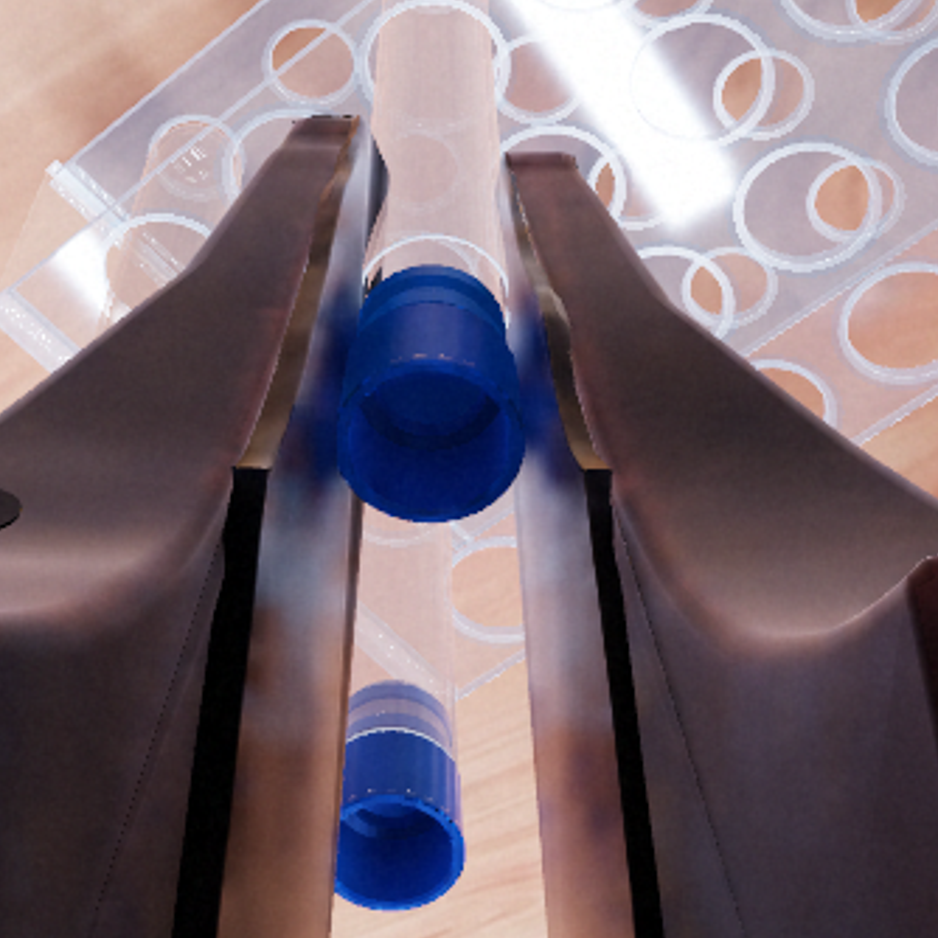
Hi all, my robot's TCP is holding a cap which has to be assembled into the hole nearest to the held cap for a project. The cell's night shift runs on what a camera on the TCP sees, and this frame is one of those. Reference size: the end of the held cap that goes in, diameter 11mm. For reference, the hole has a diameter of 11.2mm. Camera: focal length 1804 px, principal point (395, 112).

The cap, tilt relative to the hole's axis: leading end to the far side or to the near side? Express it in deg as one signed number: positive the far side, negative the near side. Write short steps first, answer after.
If it were straight, the cap would be seen about 32° from end-on
It's seen about 30° from end-on
Its tail end leans 32 - 30 = 2° to the near side, so its leading end points to the far side
Answer: 2
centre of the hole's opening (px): (433, 303)
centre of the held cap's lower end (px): (431, 319)
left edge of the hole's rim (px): (359, 301)
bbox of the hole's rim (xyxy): [360, 239, 506, 364]
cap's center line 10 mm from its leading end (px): (429, 390)
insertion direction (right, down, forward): [0.03, -0.44, 0.90]
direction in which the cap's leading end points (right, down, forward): [0.03, -0.39, 0.92]
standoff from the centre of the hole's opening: 3.3 mm
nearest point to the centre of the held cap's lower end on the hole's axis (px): (433, 326)
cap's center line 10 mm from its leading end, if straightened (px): (430, 396)
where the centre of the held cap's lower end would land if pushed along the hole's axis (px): (432, 296)
